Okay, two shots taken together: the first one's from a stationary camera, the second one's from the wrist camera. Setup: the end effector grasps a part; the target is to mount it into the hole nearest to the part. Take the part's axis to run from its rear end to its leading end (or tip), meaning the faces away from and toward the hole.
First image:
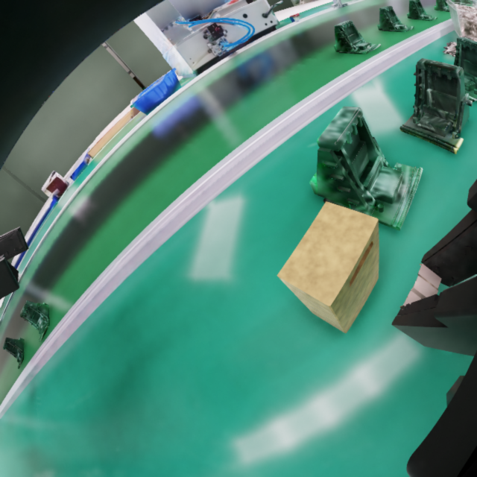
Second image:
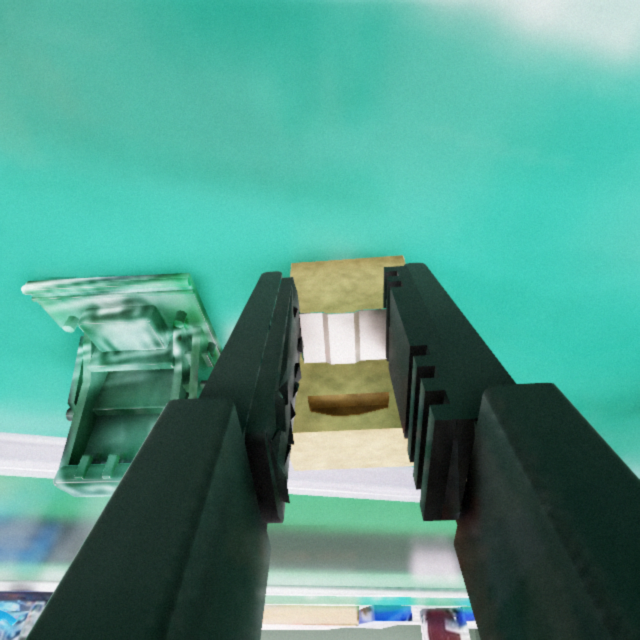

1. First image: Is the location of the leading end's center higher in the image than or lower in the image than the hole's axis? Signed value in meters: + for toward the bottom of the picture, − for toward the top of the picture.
-0.0005
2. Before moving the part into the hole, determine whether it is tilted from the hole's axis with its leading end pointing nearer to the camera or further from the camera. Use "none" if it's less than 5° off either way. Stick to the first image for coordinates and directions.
Nearer
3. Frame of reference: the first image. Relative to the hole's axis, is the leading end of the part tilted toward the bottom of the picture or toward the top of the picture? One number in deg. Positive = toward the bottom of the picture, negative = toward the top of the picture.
-9
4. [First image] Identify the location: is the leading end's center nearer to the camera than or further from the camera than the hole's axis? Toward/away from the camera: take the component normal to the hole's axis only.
Nearer
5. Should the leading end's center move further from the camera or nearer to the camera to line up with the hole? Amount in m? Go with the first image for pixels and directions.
0.0016 m further
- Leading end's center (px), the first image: (412, 284)
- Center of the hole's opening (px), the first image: (361, 262)
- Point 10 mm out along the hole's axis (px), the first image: (385, 273)
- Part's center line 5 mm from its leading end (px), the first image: (422, 291)
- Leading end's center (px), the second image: (346, 359)
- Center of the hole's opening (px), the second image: (348, 404)
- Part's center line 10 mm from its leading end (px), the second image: (344, 311)
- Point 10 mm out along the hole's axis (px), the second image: (347, 382)
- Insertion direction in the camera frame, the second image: [0.08, 0.65, 0.75]
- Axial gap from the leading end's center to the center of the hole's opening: 0.0209 m
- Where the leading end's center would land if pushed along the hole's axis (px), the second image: (349, 411)
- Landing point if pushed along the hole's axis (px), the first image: (361, 260)
